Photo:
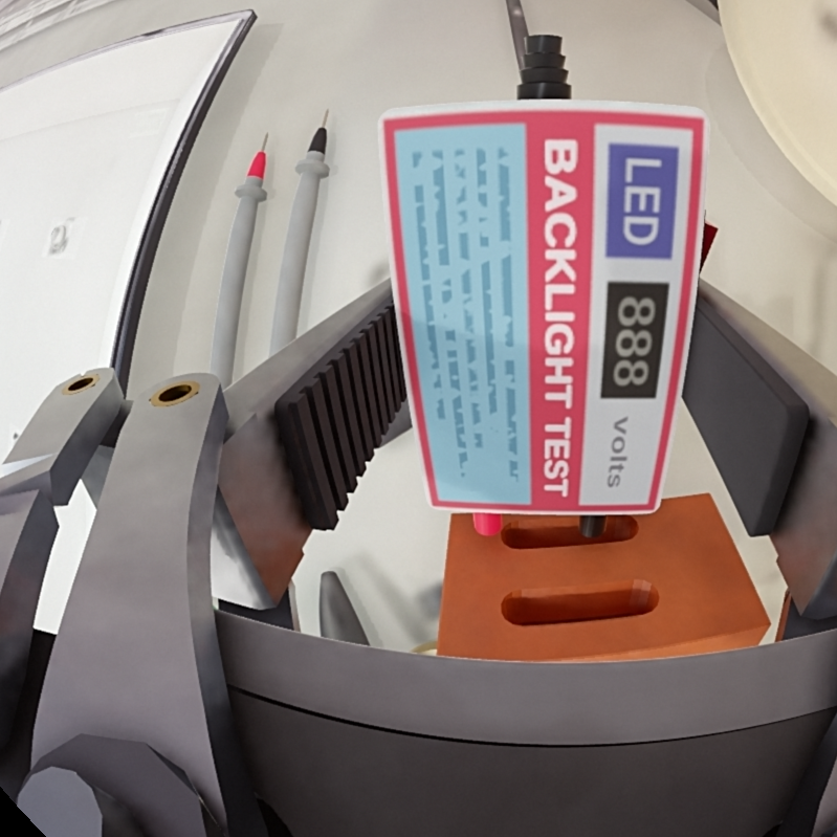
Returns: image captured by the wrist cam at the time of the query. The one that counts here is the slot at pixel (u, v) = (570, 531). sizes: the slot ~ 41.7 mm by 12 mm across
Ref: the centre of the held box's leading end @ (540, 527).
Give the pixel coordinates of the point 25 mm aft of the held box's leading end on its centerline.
(540, 462)
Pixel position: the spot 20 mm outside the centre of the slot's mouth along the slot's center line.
(571, 482)
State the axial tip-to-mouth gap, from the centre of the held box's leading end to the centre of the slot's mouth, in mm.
4.9
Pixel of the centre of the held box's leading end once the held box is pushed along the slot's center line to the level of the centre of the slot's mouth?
(540, 538)
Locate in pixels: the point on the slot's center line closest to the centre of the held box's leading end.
(570, 520)
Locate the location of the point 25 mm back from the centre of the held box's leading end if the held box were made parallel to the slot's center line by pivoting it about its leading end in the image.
(538, 461)
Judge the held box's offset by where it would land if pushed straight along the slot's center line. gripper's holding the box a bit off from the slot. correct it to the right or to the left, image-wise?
to the right
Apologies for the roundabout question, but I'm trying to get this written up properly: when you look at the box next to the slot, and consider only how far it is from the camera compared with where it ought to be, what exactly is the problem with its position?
It's too close to the camera
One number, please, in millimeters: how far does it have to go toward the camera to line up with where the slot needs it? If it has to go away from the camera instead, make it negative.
-2.7 mm
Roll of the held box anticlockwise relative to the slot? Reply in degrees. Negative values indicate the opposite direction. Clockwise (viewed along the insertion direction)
-5.3
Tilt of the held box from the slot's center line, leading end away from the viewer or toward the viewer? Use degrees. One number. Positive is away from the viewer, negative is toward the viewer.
0.7
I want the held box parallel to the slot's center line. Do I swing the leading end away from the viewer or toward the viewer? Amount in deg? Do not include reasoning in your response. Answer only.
0.7° toward
